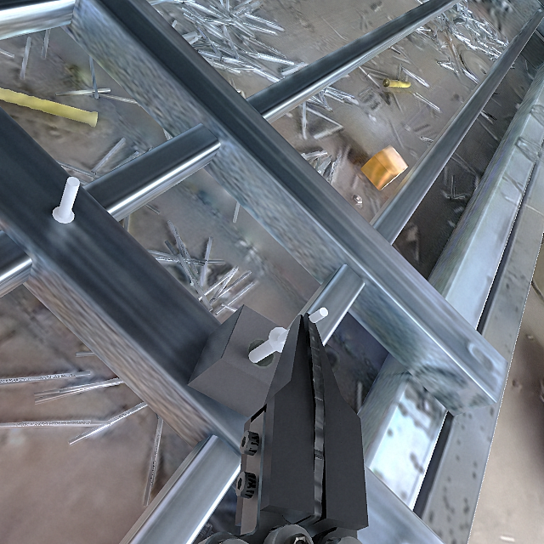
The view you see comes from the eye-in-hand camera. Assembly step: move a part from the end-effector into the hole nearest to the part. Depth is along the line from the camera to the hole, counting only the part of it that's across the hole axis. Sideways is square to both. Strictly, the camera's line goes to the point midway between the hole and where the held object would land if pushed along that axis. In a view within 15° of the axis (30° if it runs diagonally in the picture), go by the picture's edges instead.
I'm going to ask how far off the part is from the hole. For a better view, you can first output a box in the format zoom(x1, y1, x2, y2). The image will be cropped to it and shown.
zoom(190, 300, 300, 410)
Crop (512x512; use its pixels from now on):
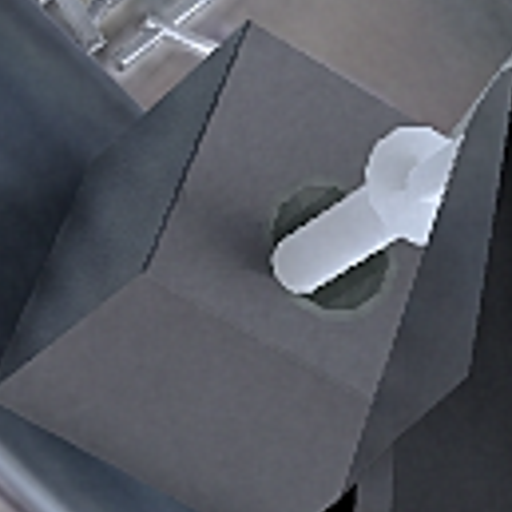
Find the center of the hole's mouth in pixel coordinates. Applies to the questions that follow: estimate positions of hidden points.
x=330, y=247
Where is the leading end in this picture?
x=299, y=263
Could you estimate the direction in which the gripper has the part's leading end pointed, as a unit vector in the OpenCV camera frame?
[-0.40, 0.39, 0.83]
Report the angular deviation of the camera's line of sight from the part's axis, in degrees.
26
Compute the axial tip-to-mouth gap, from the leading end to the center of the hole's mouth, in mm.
1.6
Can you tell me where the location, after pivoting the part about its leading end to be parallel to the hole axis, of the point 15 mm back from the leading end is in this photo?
x=389, y=199
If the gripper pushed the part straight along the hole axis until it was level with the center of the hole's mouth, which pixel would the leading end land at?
x=290, y=270
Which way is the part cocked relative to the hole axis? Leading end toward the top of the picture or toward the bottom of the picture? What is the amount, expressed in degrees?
1° up
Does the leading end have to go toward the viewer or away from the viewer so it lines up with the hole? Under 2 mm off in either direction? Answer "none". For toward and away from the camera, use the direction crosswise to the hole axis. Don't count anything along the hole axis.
Away
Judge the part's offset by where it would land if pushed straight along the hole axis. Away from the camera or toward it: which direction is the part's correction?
Away from the camera.
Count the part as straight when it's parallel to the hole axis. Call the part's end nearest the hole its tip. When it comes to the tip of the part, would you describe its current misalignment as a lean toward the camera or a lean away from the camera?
Away
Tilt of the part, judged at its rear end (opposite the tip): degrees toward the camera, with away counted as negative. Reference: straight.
9°
